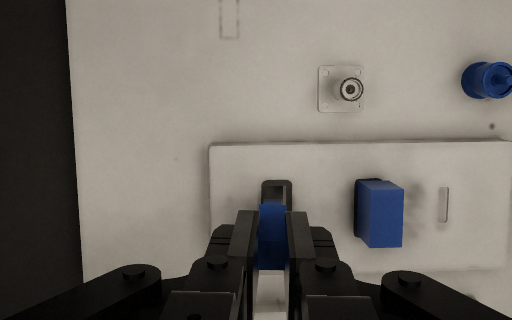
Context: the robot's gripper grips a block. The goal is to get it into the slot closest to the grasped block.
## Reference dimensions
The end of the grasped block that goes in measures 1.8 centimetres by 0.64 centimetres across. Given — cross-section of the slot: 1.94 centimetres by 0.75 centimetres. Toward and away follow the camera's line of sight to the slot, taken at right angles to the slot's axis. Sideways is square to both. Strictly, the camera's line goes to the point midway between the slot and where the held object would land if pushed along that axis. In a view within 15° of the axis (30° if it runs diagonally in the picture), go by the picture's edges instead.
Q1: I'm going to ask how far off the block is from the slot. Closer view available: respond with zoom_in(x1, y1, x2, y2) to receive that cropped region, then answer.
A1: zoom_in(200, 160, 320, 280)
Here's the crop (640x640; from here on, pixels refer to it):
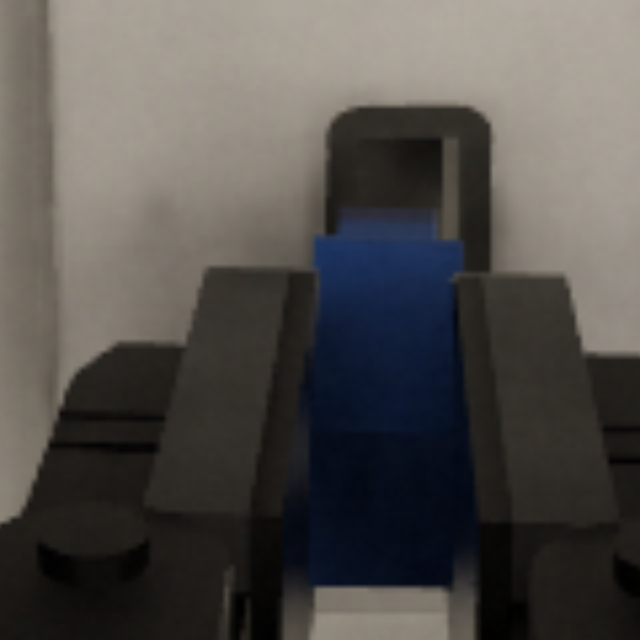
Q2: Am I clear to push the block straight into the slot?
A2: Not yet. Swing the block's rear end 8° right and 3° to the near side, pivoting on its leading end. Move the block 3.2 mm right and 0.8 mm to the near side. Then push it straight in.
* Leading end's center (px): (385, 334)
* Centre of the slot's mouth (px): (409, 270)
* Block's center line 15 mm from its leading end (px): (383, 426)
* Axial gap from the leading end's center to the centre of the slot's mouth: 9.6 mm
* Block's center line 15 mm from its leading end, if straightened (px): (409, 402)
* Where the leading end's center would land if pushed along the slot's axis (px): (371, 296)
